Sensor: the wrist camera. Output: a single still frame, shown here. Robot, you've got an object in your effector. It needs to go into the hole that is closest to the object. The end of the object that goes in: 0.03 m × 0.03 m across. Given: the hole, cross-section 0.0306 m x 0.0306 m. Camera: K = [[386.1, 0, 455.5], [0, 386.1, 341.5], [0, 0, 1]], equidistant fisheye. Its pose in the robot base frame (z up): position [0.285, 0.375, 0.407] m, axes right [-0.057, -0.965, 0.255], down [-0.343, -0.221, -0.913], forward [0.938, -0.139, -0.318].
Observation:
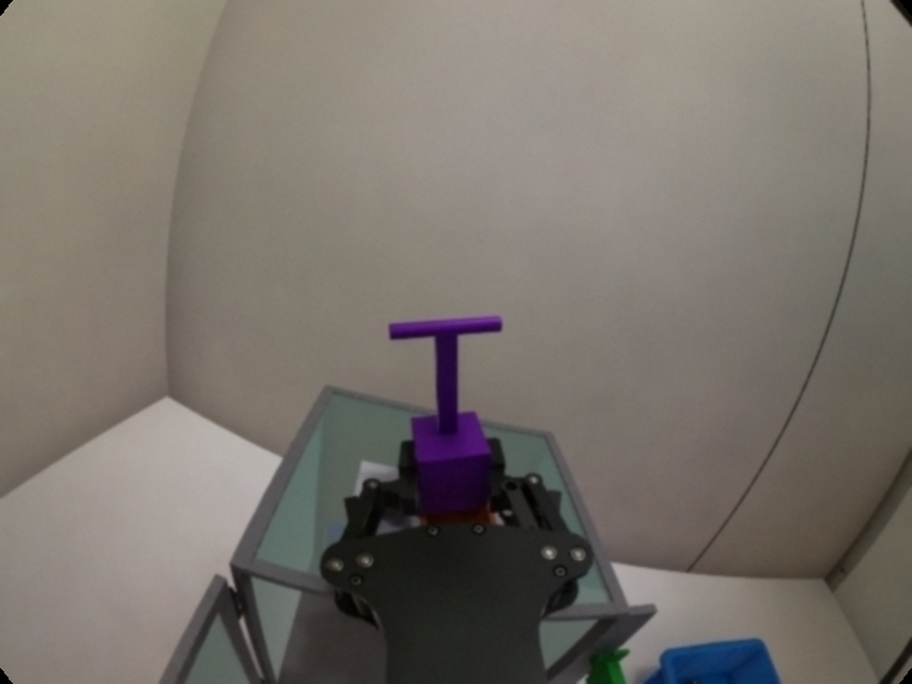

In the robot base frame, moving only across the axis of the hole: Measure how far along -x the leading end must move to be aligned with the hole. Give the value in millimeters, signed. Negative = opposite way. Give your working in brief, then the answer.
Move right ≈ 7.6 mm, along [-0.28, -0.96, 0.00]
Move farther from the camera ≈ -5.5 mm, along [0.96, -0.28, 0.00]
x: 7.6 × -0.28 + -5.5 × 0.96 = -7.4 mm
Answer: 7.4
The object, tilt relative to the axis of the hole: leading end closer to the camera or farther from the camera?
farther
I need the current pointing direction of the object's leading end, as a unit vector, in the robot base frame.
[0.09, -0.26, -0.96]
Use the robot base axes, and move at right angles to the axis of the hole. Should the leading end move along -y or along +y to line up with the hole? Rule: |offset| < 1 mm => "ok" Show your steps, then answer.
Move right ≈ 7.6 mm, along [-0.28, -0.96, 0.00]
Move farther from the camera ≈ -5.5 mm, along [0.96, -0.28, 0.00]
y: 7.6 × -0.96 + -5.5 × -0.28 = -5.8 mm
Answer: -y
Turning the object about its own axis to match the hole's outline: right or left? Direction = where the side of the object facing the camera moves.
left
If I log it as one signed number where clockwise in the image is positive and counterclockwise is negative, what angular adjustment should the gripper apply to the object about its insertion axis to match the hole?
8°
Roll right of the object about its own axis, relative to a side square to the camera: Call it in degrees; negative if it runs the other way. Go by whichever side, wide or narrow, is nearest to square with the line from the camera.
9
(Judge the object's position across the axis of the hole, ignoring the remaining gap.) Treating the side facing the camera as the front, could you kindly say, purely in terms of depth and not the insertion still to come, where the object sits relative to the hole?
Behind it
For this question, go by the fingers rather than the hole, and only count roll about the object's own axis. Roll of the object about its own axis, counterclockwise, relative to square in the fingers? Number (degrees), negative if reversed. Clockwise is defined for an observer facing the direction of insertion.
7
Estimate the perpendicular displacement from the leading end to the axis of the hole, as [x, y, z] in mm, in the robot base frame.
[-7.4, -5.8, 0.0]
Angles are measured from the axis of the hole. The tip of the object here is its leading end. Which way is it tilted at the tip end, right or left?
right
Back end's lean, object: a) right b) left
b
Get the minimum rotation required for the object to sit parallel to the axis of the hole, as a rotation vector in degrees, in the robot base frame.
[15, 5, 0]
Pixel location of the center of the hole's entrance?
(458, 510)
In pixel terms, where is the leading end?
(449, 488)
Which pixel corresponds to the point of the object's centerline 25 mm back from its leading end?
(448, 450)
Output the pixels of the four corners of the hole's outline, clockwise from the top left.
(427, 484), (485, 493), (493, 537), (426, 529)
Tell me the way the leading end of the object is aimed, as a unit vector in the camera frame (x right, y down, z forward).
[0.00, 0.90, 0.43]
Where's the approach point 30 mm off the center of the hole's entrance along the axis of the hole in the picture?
(476, 463)
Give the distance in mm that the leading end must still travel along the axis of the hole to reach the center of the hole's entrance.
6.8 mm
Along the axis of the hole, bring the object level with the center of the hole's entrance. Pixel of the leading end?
(446, 498)
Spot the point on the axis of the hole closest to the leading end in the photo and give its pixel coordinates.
(462, 500)
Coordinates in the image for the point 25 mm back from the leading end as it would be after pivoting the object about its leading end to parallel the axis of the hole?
(463, 447)
